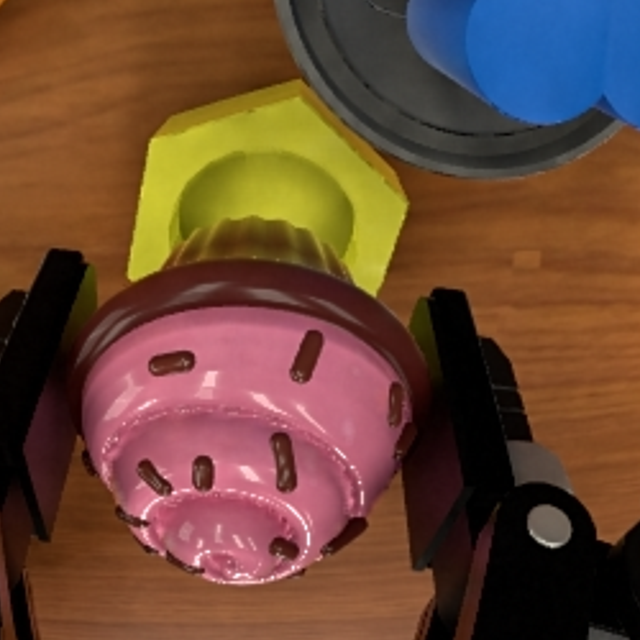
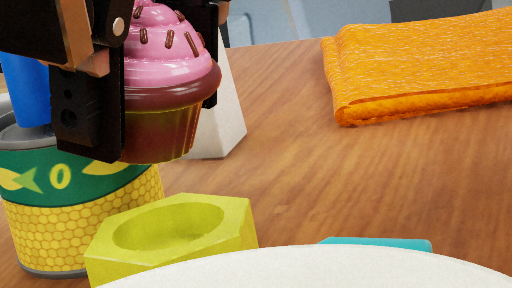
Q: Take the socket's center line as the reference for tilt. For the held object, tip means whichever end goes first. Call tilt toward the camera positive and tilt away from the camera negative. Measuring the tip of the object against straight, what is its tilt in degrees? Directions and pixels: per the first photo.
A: +13°
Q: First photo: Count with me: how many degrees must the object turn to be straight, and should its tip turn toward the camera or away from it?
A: 13 degrees, away from the camera.
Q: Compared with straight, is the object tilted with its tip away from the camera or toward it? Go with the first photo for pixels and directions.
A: It's tilted with its tip toward the camera.
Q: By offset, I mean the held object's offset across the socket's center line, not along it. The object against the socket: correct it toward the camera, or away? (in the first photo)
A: away
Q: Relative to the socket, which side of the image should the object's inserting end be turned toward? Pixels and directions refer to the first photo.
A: Right
